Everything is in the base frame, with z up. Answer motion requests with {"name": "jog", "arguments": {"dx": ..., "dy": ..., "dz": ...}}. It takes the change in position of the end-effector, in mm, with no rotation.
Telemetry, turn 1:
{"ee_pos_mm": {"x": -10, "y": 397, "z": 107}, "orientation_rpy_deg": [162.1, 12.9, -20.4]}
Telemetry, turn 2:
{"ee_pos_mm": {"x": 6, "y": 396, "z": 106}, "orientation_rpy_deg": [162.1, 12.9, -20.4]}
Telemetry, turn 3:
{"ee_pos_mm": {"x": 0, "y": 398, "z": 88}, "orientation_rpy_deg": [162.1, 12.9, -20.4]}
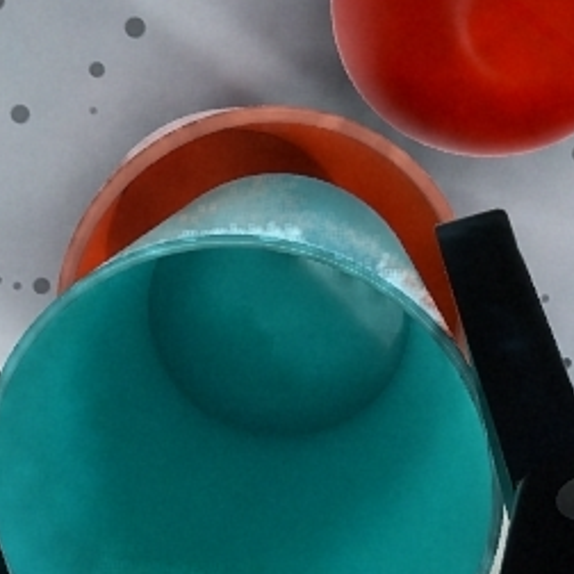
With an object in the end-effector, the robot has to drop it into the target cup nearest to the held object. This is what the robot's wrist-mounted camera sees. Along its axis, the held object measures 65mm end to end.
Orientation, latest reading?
[162.1, 12.9, -20.4]
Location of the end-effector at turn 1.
{"x": -10, "y": 397, "z": 107}
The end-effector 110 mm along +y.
{"name": "jog", "arguments": {"dx": 0, "dy": 110, "dz": 0}}
